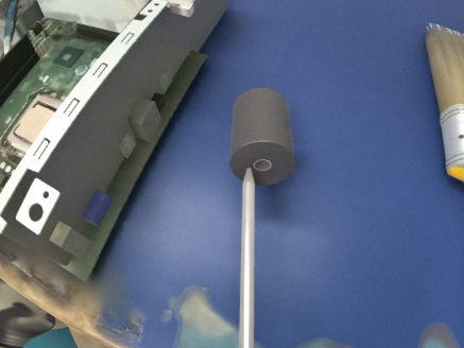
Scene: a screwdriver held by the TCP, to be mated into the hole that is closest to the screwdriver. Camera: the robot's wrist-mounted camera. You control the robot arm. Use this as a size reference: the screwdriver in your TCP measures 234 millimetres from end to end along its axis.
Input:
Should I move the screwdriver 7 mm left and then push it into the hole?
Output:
No. That move goes the wrong way. Tilt the screwdriver's back end 5.2° closer to the camera, pivoting on its leading end. Shift the screwdriver 7 mm right. Then push it straight in.
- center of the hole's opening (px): x=262, y=165
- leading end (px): x=249, y=168
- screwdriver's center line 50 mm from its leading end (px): x=246, y=255
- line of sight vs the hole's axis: 47.6°
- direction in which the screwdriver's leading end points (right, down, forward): [0.01, -0.72, 0.69]
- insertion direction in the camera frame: [-0.01, -0.66, 0.75]
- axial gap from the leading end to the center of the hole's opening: 3 mm
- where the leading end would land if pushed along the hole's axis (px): x=249, y=164
